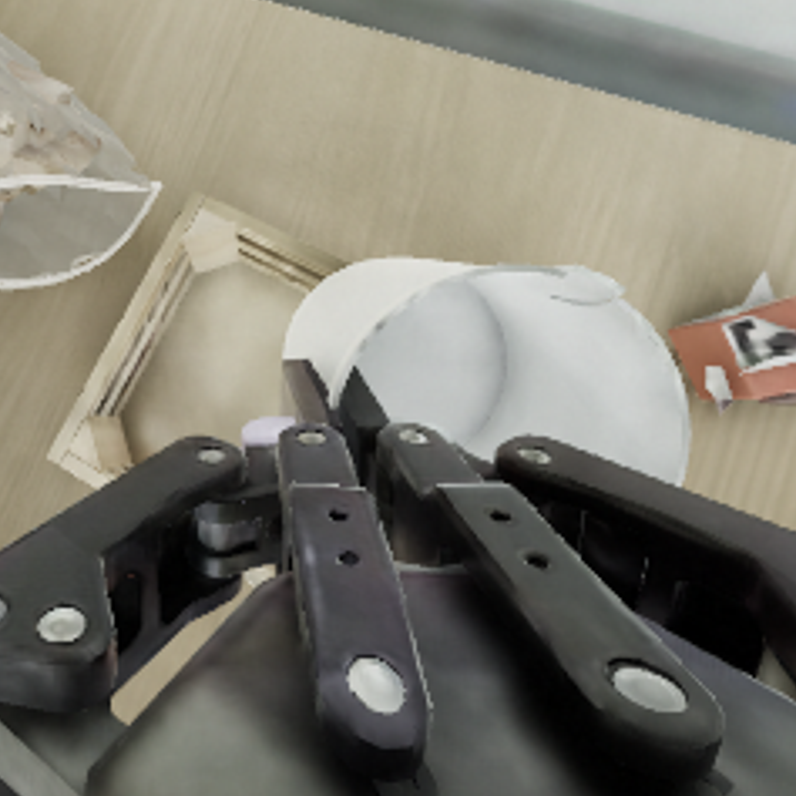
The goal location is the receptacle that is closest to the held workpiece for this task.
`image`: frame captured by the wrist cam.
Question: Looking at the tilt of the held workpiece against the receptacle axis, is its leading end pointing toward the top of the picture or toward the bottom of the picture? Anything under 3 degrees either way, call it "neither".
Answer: Up
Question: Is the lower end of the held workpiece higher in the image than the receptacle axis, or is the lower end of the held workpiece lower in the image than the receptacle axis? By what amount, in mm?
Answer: 22.8 mm higher
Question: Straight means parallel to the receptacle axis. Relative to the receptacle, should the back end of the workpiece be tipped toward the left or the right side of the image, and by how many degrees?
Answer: Toward the left side, 6 degrees
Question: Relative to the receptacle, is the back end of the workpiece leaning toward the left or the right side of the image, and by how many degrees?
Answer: Toward the right side, 6 degrees
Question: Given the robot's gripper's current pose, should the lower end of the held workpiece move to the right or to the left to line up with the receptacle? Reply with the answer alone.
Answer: Left
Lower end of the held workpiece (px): (384, 358)
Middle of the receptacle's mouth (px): (323, 431)
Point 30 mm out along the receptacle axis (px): (332, 431)
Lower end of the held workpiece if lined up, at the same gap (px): (326, 431)
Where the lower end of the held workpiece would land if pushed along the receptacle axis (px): (378, 361)
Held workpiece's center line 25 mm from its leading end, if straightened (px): (399, 350)
